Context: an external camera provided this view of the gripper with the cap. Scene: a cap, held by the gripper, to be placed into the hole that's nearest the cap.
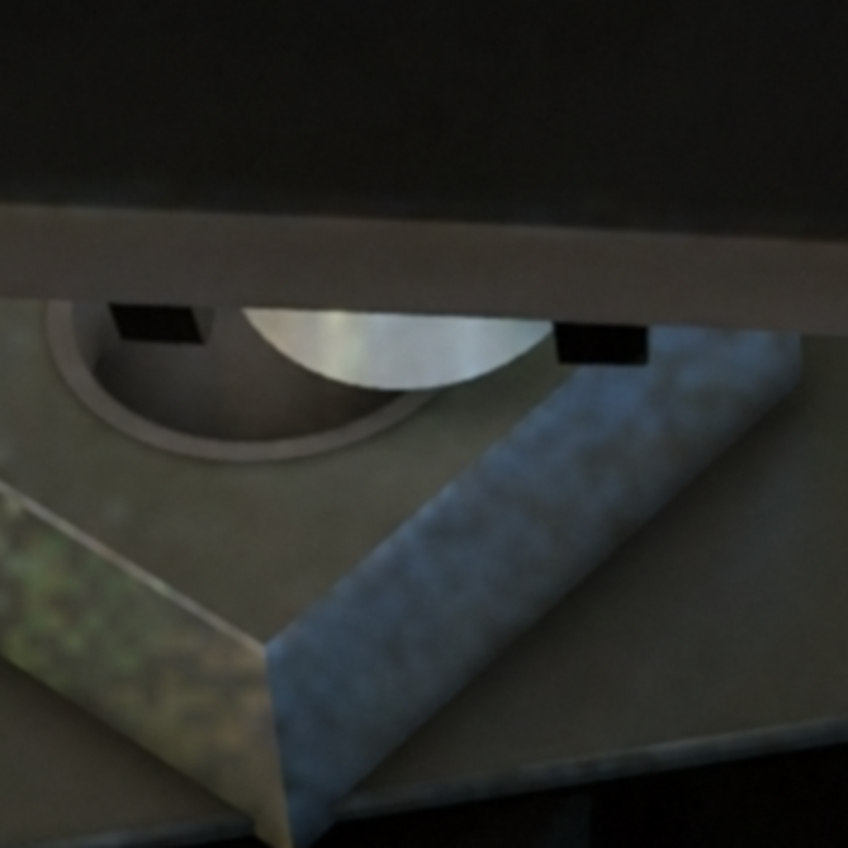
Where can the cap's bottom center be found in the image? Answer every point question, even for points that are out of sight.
(413, 224)

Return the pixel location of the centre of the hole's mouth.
(266, 299)

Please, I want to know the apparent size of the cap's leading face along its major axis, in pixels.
391

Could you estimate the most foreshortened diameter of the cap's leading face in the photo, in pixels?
334

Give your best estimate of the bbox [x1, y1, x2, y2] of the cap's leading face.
[219, 57, 608, 396]

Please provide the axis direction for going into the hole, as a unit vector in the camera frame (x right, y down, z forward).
[0.13, 0.67, 0.73]

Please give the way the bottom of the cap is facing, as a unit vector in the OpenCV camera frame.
[0.17, 0.45, 0.88]

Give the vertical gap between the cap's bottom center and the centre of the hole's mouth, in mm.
8.8

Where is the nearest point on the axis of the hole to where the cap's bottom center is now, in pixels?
(256, 218)

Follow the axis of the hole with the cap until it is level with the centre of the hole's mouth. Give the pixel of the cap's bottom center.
(421, 305)

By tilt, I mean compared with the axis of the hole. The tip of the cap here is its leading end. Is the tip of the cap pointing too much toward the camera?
No

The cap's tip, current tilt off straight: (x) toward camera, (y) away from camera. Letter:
y

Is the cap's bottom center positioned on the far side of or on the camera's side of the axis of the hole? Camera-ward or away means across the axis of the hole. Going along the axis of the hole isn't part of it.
Camera's side

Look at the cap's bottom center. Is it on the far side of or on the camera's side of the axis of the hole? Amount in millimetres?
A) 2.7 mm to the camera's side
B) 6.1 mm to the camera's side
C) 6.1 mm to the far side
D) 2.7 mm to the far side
A

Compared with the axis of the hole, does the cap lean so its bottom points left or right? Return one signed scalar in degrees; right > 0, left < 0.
3

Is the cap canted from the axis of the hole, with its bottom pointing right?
Yes
